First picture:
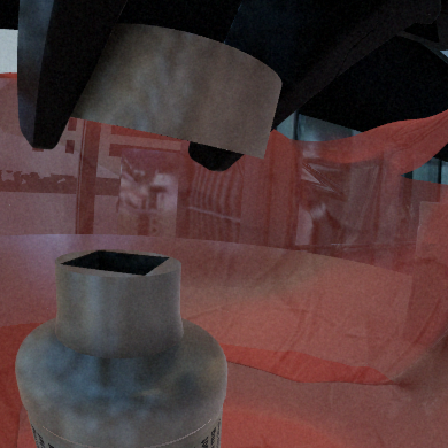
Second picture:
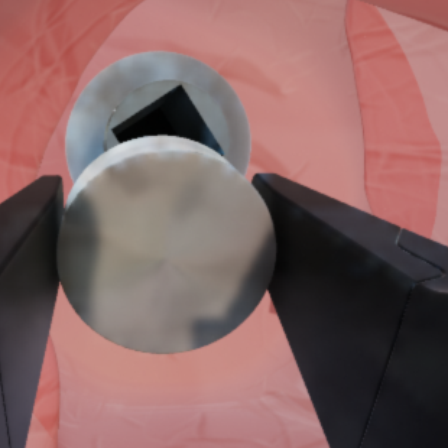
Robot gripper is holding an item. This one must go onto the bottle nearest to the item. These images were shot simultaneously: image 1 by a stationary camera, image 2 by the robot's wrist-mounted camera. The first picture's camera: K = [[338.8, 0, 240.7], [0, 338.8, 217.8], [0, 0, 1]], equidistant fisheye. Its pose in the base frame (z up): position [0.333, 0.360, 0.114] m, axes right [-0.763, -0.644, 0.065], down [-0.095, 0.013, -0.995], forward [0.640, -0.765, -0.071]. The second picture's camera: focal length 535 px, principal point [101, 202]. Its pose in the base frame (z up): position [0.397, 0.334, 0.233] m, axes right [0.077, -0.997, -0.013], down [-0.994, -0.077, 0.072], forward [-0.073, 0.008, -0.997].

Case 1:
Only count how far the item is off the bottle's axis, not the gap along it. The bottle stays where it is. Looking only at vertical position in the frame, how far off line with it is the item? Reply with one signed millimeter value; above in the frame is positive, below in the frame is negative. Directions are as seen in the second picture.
-19.3 mm

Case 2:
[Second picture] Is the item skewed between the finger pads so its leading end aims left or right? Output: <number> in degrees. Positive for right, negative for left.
-0.2

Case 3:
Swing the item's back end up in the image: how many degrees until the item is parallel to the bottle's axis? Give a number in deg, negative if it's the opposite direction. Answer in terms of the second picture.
12.2

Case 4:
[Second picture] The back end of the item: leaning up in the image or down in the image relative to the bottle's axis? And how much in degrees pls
12.2° down

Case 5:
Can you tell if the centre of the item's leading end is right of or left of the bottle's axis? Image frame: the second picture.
left

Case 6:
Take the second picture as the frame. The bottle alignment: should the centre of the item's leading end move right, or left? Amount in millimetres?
4.9 mm right
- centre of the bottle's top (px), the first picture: [118, 260]
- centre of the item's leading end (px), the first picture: [160, 134]
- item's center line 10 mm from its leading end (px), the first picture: [172, 83]
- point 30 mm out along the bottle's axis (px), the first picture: [124, 135]
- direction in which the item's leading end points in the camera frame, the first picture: [-0.24, 0.95, 0.18]
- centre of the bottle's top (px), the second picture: [167, 141]
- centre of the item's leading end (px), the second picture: [158, 231]
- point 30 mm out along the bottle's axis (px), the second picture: [184, 135]
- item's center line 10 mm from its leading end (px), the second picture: [163, 249]
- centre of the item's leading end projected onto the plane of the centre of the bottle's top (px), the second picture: [148, 217]
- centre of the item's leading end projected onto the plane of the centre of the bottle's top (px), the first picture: [152, 281]
